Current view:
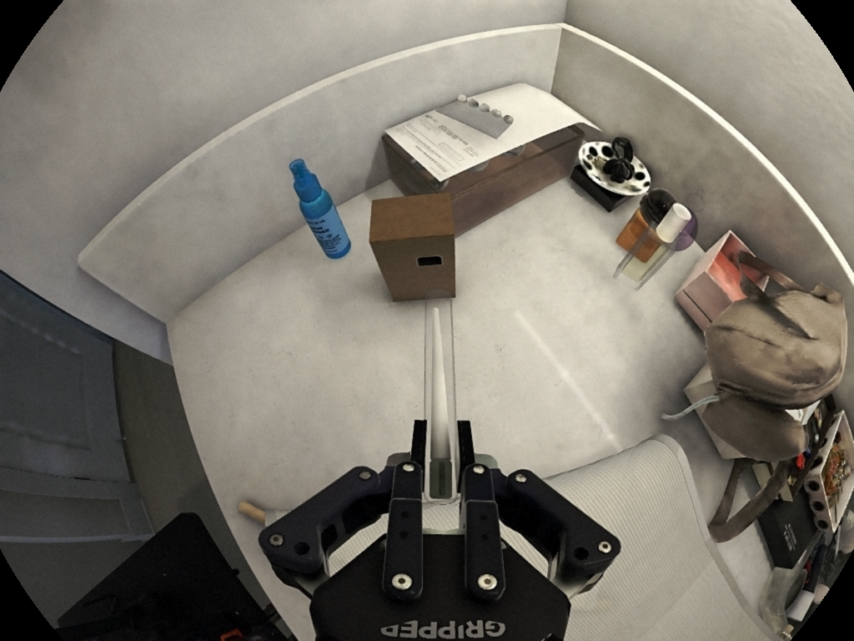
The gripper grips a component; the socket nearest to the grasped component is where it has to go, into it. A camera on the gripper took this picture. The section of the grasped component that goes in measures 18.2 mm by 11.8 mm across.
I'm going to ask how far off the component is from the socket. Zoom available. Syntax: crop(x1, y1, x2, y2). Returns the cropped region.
crop(330, 190, 520, 380)
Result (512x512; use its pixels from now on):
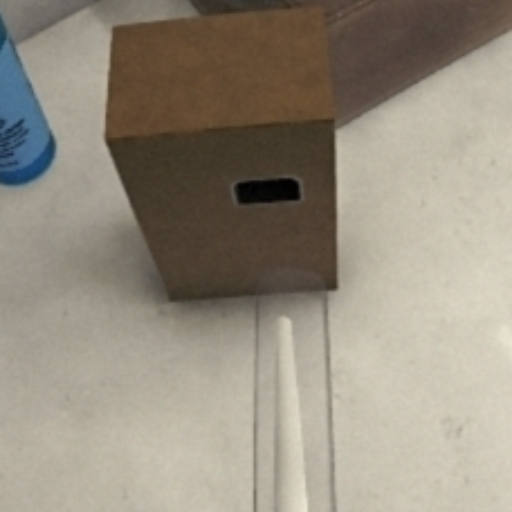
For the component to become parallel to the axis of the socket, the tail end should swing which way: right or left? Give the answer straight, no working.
Right
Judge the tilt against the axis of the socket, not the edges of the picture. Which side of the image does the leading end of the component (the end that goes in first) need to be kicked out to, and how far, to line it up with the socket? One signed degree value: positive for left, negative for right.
2°
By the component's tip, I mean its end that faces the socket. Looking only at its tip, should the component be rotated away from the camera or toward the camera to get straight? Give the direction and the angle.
Toward the camera, 11°
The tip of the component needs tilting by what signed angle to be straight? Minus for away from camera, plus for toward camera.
+11°
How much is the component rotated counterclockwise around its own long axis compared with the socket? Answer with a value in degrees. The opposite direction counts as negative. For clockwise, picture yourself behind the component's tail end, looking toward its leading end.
-10
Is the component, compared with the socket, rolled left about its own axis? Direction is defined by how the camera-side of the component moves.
No
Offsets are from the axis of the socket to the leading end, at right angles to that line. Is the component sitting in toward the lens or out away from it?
in
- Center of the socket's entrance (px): (267, 191)
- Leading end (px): (290, 276)
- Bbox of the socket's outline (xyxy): [232, 176, 300, 205]
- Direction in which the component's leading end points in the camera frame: [0.00, -0.84, 0.55]
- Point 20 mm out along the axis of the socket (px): (270, 251)
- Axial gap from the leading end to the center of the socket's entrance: 32.4 mm
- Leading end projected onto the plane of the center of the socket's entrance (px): (283, 174)
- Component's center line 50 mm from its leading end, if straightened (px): (300, 460)
